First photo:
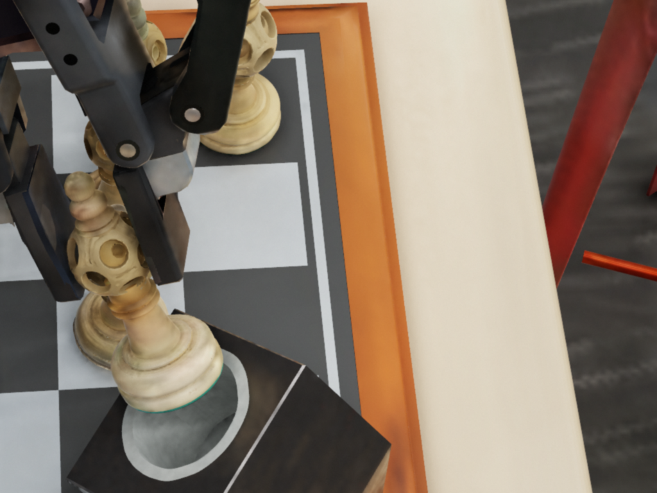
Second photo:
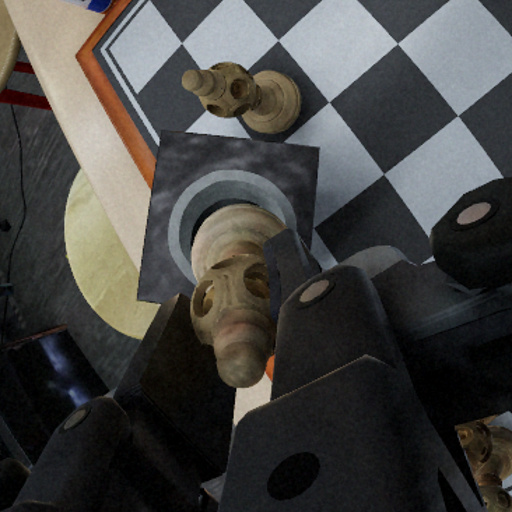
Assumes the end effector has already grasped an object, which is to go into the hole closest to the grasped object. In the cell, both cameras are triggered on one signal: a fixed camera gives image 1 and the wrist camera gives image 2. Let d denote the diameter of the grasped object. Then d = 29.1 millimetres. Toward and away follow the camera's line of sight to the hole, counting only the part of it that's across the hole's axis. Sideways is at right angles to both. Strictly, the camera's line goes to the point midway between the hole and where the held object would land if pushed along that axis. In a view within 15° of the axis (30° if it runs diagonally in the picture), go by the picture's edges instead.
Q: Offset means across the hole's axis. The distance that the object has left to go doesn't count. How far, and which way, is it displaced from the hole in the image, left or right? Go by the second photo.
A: 3.3 mm right
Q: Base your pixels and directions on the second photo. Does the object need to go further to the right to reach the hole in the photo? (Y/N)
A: N
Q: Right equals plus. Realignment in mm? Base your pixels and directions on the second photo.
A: -3.3 mm
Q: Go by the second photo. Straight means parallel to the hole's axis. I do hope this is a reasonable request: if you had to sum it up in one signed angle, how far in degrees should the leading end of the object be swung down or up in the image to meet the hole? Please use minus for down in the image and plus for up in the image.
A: -21°
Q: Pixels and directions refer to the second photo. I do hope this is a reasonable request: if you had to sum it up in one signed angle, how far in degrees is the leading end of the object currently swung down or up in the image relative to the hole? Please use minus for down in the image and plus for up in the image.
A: +21°
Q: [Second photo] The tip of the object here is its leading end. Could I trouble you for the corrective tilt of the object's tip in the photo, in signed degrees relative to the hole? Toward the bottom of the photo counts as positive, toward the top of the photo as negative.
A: +21°
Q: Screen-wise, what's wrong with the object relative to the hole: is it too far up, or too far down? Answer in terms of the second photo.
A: It's too far down on the screen.
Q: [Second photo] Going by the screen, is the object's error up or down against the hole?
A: The error is down on the screen.
